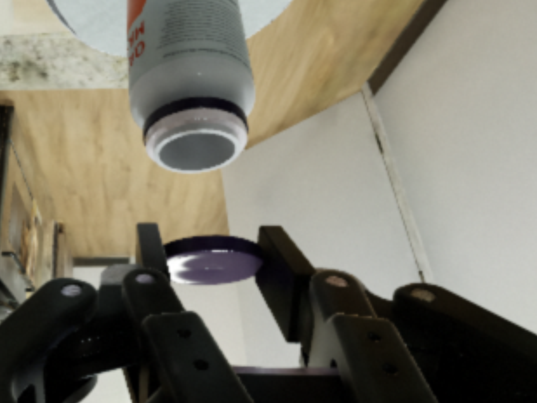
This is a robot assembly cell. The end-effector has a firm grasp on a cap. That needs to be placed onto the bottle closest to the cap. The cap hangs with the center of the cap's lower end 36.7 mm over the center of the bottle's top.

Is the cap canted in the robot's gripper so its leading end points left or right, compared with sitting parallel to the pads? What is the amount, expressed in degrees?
Hard to tell from this view: probably between 13° left and 16° right. I'd look again from closer, or from another side.
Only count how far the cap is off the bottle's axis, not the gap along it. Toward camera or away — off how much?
8.1 mm away from the camera.
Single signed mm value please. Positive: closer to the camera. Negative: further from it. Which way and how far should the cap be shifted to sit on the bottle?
8.1
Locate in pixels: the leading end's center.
(207, 255)
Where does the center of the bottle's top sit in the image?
(196, 153)
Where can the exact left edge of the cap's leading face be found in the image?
(152, 258)
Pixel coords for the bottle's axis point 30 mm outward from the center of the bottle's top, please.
(204, 229)
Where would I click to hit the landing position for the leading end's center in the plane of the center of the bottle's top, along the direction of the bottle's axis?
(197, 164)
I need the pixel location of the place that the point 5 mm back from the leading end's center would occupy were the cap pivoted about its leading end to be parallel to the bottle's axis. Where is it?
(208, 269)
